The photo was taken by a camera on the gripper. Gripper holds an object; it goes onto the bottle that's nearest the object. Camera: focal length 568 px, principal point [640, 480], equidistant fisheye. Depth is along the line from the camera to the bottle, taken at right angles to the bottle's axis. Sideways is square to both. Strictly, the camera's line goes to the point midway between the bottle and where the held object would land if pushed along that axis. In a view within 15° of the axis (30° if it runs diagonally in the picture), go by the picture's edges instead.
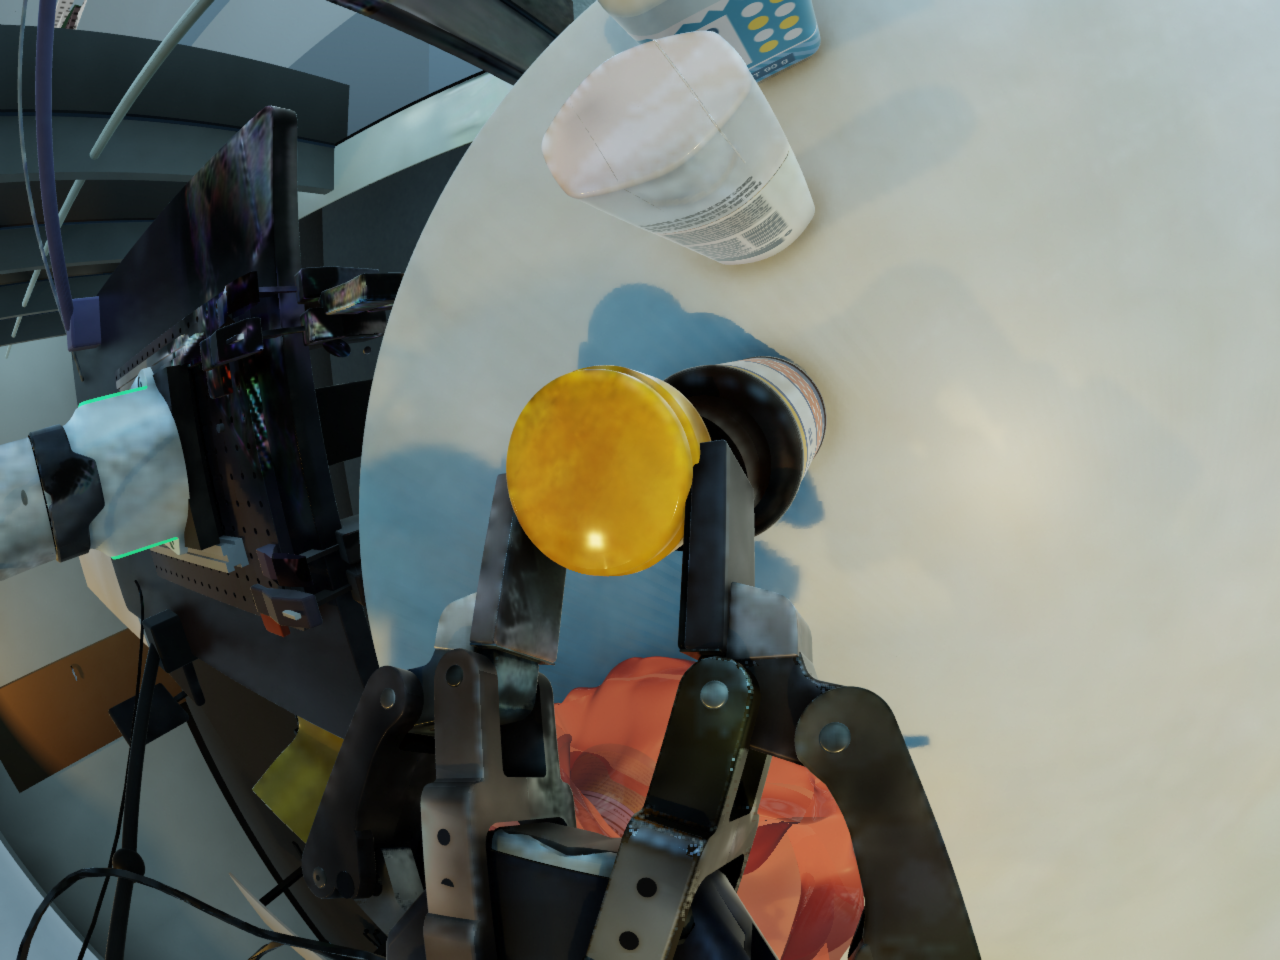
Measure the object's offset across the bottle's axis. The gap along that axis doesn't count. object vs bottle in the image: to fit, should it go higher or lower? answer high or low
low

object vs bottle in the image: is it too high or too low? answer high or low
high

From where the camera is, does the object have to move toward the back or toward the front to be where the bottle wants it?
front

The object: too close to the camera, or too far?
Too far

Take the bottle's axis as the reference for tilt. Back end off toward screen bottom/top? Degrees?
Toward screen top, 8.1°
